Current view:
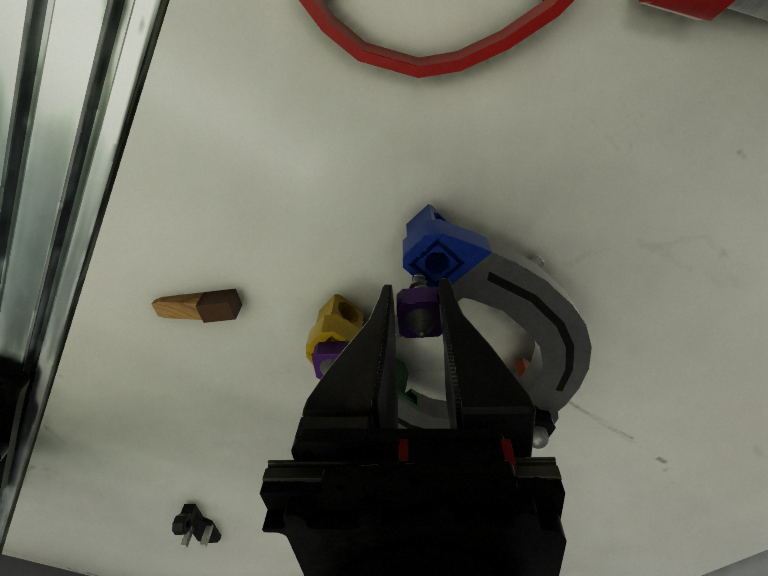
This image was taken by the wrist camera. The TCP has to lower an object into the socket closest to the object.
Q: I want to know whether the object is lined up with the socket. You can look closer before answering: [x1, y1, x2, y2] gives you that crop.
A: [370, 210, 490, 330]
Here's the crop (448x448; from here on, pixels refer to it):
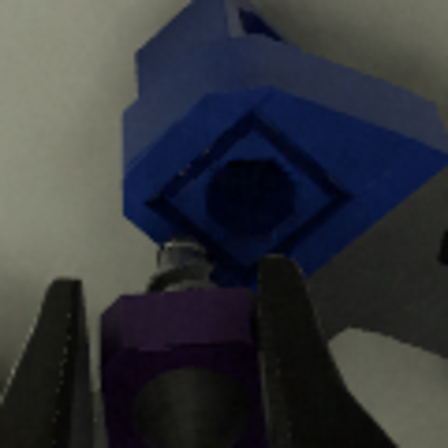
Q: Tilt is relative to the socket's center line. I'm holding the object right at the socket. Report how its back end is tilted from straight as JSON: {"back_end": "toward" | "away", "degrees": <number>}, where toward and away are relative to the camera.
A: {"back_end": "away", "degrees": 2.2}
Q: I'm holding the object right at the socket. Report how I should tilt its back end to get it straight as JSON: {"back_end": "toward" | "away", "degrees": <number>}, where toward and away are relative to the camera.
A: {"back_end": "toward", "degrees": 2.2}
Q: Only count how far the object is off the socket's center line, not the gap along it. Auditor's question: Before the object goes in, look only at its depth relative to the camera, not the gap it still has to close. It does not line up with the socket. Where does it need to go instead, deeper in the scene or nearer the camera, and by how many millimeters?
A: Nearer the camera, 5.0 mm
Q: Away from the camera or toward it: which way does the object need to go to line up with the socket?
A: toward
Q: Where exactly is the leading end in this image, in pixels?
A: (181, 248)
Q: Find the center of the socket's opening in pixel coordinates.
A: (251, 201)
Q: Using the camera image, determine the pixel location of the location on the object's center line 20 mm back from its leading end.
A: (187, 339)
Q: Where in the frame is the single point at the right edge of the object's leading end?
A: (204, 245)
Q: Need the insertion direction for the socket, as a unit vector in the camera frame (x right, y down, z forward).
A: [0.02, -0.57, 0.82]
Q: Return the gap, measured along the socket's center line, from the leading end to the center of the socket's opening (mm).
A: 1.7
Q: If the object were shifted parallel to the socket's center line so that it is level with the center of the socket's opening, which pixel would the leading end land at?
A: (180, 241)
